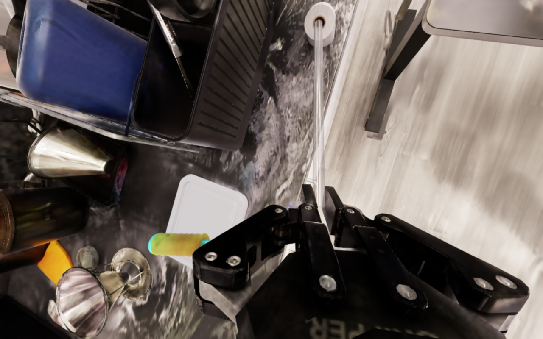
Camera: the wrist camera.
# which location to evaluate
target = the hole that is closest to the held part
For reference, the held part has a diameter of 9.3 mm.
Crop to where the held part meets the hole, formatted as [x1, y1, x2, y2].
[280, 0, 380, 100]
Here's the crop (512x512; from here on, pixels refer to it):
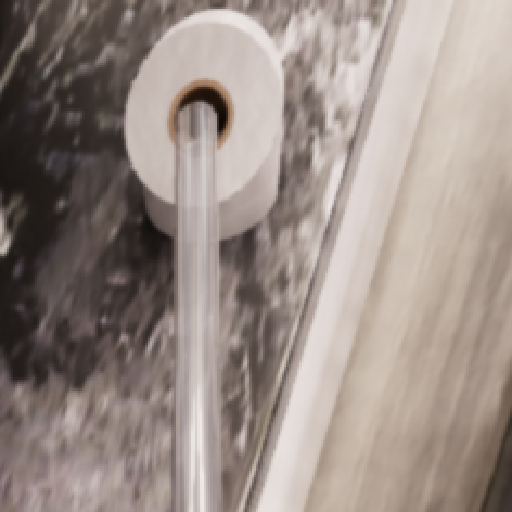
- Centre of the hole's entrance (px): (200, 119)
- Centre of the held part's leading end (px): (195, 122)
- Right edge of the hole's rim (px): (227, 120)
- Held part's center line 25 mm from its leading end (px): (195, 195)
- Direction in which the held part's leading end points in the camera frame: [0.09, -0.92, 0.39]
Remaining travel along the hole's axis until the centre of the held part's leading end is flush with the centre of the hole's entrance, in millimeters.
Hard to tell when looking along the axis: roughly 0 to 22 mm. A side view would help.
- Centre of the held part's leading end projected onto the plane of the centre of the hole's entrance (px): (198, 116)
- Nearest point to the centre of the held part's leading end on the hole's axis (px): (197, 125)
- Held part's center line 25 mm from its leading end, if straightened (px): (185, 145)
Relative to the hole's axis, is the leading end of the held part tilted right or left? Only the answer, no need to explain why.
Left
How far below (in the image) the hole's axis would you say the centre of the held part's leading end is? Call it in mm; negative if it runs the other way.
-0.4
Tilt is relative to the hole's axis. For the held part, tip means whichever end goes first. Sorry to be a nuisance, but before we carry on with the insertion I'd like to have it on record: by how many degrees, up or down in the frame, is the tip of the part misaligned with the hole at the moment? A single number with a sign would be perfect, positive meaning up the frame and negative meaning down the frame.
+22°
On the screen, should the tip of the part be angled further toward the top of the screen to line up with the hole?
No
